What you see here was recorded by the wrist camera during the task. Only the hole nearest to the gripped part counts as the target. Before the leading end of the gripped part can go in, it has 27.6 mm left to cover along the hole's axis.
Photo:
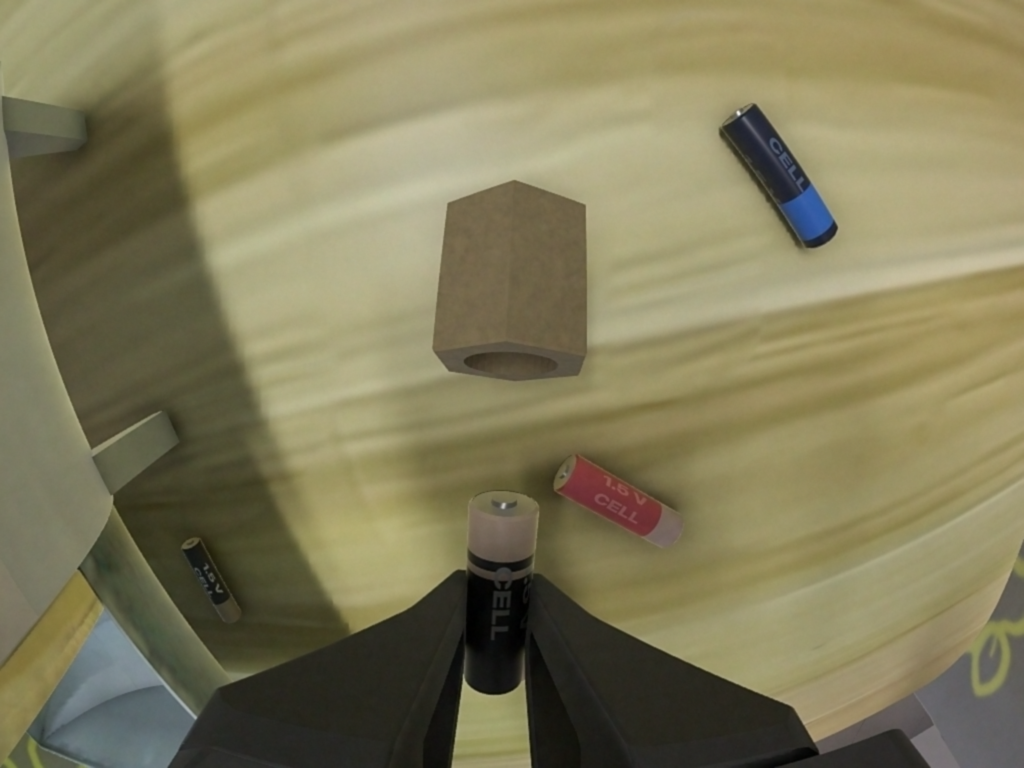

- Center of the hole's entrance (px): x=510, y=364
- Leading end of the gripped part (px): x=504, y=498
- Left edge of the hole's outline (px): x=463, y=362
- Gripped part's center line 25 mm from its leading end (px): x=497, y=598
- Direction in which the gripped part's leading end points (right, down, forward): [0.06, -0.98, -0.19]
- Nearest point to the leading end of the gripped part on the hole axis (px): x=504, y=498
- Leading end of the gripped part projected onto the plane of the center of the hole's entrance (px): x=510, y=364

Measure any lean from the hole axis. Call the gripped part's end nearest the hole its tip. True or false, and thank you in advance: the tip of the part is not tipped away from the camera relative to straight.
True

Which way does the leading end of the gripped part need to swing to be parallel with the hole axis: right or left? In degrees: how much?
1° left
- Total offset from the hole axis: 0 mm
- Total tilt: 22°
